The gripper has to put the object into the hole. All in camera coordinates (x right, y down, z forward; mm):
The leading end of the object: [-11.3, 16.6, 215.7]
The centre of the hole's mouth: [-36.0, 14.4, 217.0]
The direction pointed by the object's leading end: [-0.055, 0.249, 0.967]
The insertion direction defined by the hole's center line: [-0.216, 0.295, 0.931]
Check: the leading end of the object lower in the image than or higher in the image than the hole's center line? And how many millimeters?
2.5 mm lower
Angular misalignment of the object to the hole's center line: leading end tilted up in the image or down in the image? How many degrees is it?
3° up
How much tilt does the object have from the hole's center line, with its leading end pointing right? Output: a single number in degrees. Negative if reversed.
9
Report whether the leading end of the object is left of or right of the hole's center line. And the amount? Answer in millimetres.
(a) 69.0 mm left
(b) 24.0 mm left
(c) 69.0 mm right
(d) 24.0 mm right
d
